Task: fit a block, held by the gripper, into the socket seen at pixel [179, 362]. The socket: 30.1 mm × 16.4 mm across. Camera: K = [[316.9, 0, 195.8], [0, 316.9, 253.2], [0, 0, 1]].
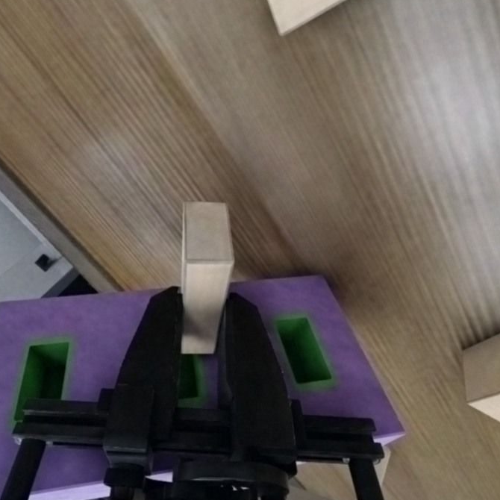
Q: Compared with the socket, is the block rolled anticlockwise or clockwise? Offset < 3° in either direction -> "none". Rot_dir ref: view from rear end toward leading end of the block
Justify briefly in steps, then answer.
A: Across its leading end, its midline runs from [180, 325] to [212, 325]
Matched to the socket, that would run from [180, 326] to [212, 323]
So it's rolled about 7° clockwise
Final answer: Clockwise
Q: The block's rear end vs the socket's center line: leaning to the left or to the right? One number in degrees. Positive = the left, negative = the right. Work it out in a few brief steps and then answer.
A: Leading end at [196, 325]
50 mm back along its center line: [205, 251]
If it were straight, that would be at [204, 251]
The difference has a component of 0.8 px to the right
At about 2.85 px/mm, that's 0.8 / 2.85 = 0.3 mm
Its rear end leans asin(0.3 / 50) = 0° that way
Final answer: 0
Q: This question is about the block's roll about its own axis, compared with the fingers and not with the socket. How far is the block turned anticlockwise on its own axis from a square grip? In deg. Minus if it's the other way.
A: 4
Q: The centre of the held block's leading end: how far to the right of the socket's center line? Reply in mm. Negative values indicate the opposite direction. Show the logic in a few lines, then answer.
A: Leading end at [196, 325], socket at [179, 362]
Gap along the axis ≈ 0.4 mm
Pushed straight in, it lands at [196, 325]
Its miss has a component of 14.3 px to the right
Scale that way ≈ 2.24 px/mm
Offset = 14.3 / 2.24 = 6.4 mm
Final answer: 6.4
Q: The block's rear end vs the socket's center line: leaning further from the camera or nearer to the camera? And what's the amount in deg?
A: 0°
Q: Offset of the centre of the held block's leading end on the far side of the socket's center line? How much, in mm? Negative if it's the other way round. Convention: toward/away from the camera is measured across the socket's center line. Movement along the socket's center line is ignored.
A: 18.3
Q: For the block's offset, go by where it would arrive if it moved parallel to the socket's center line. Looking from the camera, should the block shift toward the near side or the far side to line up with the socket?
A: Near side
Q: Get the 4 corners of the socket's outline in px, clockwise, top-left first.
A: [158, 332], [193, 329], [204, 396], [163, 401]
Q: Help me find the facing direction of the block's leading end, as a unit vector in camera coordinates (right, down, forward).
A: [-0.06, 0.68, 0.73]
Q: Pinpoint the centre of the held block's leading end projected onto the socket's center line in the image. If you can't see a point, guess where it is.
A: [179, 361]
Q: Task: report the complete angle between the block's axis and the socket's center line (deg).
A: 0
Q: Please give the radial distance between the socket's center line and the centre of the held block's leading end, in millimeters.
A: 19.3
